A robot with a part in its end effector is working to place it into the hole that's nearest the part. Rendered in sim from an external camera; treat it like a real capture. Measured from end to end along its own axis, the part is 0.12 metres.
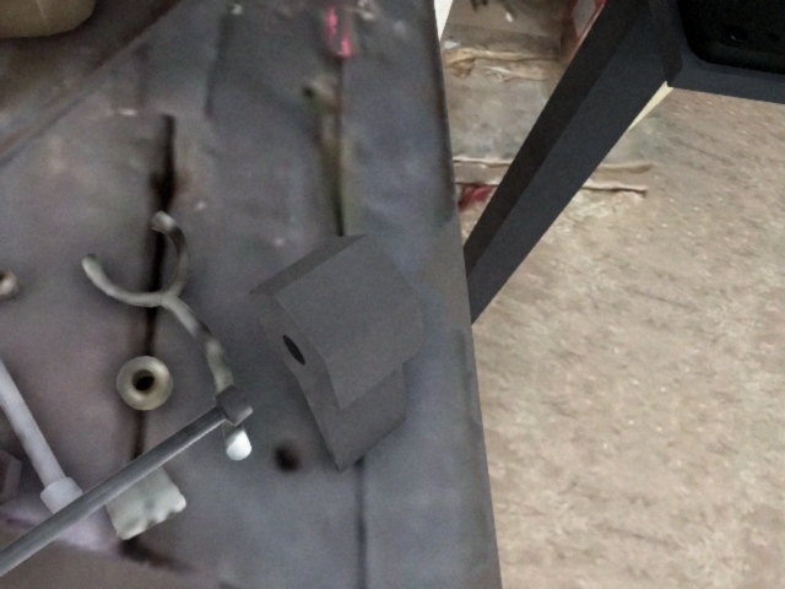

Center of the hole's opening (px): [293, 349]
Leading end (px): [241, 397]
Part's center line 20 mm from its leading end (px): [155, 458]
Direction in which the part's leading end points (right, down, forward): [0.74, -0.52, 0.44]
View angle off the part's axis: 80°
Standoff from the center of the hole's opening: 16 mm
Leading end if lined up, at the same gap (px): [232, 392]
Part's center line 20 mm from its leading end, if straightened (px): [155, 458]
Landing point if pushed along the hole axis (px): [305, 352]

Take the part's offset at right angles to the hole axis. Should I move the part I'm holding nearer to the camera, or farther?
I should move it farther.

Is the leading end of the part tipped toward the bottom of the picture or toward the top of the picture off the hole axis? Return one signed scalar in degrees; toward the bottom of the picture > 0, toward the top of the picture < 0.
0
